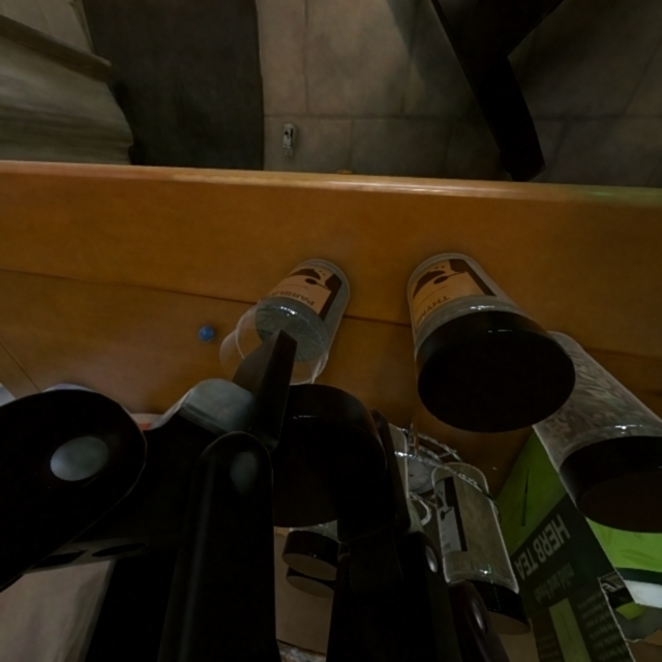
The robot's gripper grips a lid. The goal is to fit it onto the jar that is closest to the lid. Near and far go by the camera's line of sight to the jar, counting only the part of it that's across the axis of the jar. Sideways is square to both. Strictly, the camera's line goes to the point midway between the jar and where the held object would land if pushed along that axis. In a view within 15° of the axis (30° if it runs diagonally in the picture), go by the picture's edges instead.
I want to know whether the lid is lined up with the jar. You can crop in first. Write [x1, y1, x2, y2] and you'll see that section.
[230, 240, 530, 540]
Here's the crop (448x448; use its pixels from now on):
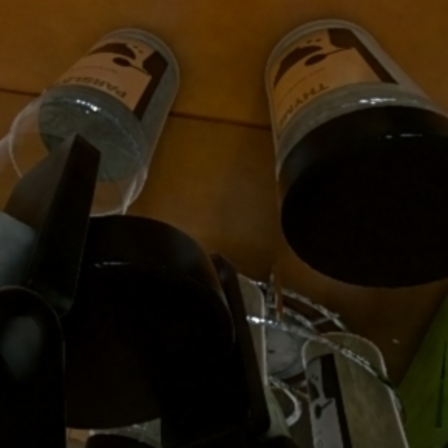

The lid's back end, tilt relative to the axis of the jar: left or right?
right

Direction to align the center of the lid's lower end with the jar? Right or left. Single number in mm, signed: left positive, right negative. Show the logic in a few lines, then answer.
Leading end at (112, 301), jar at (73, 164)
Gap along the axis ≈ 38.7 mm
Pushed straight on, it lands at (152, 184)
Its miss has a component of 79.3 px right
Scale that way ≈ 3.34 px/mm
Offset = 79.3 / 3.34 = 23.7 mm
Answer: +23.7

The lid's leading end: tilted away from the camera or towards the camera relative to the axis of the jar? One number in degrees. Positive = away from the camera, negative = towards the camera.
+14

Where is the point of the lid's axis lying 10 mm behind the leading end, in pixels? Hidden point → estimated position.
(114, 346)

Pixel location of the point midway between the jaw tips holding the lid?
(134, 220)

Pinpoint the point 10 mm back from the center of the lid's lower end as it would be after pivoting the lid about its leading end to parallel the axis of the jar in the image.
(96, 349)
